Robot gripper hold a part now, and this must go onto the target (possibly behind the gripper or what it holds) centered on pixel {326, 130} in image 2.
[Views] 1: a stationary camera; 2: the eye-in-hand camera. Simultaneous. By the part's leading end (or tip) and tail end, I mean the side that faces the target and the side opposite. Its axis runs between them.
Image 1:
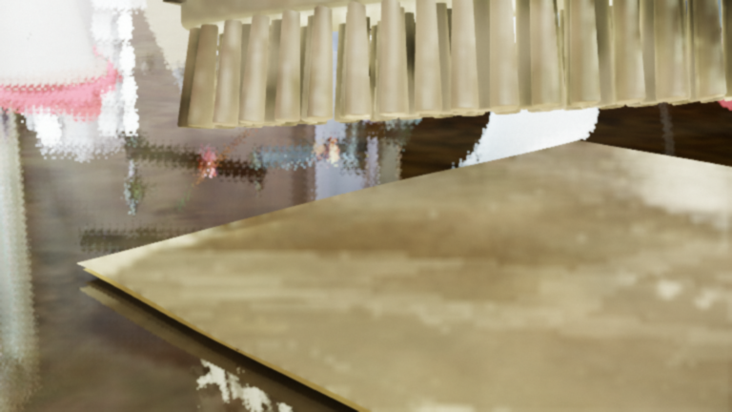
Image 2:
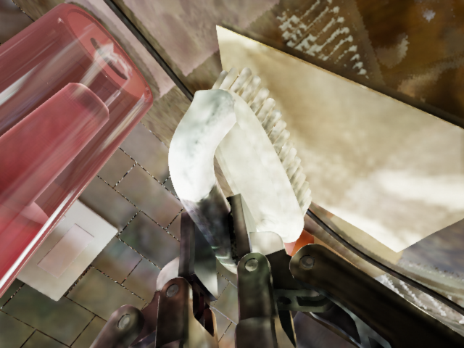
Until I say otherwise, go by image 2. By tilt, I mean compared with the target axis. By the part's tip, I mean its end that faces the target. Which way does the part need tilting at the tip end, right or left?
Right
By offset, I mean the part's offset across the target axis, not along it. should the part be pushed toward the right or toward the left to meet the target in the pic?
toward the right
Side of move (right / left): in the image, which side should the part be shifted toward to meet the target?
Right
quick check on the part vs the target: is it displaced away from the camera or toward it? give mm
away from the camera, 9.2 mm
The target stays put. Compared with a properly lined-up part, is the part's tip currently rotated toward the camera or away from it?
The tip is rotated 13° away from the camera.
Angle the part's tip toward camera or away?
toward
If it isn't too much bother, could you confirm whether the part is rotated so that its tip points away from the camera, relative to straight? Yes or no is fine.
Yes
